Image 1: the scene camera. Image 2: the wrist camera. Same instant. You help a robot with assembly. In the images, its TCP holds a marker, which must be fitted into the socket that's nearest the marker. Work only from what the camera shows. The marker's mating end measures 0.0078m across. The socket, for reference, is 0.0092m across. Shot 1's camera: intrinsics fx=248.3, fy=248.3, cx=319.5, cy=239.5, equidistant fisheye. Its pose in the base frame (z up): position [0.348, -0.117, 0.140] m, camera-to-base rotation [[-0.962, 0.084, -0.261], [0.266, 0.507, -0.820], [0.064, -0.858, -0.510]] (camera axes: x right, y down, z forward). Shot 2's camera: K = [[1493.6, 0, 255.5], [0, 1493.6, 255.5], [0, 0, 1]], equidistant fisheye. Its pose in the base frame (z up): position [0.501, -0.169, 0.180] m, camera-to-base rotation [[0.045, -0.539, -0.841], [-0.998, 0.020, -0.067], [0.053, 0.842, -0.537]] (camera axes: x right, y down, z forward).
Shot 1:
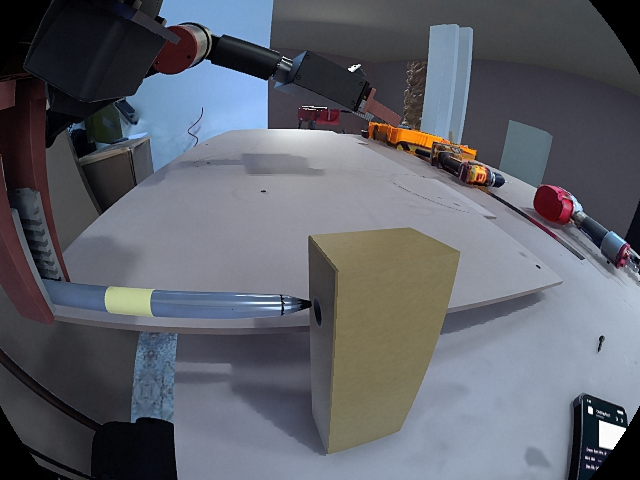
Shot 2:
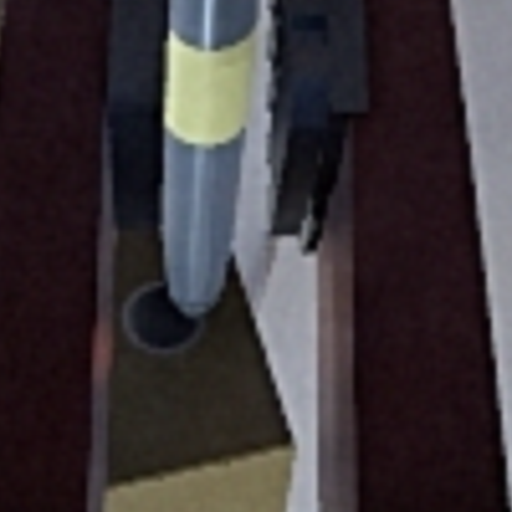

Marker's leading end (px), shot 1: (310, 303)
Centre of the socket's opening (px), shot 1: (317, 311)
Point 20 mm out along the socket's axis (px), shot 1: (255, 320)
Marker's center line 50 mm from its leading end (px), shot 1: (158, 303)
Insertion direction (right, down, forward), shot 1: [0.96, -0.08, 0.26]
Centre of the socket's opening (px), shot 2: (164, 317)
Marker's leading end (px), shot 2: (193, 312)
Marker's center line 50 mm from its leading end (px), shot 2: (204, 115)
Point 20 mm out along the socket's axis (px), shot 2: (163, 233)
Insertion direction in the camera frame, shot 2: [-0.05, 0.54, 0.84]
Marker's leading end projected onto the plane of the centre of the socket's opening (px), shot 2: (193, 317)
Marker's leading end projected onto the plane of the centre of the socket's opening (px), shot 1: (314, 303)
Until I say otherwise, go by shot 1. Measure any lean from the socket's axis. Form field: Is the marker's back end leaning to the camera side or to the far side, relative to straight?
The back end leans 5° to the camera side.
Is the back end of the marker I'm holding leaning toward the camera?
Yes.
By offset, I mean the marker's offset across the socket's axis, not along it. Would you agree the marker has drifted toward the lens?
No
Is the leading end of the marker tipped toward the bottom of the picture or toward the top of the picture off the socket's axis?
Down
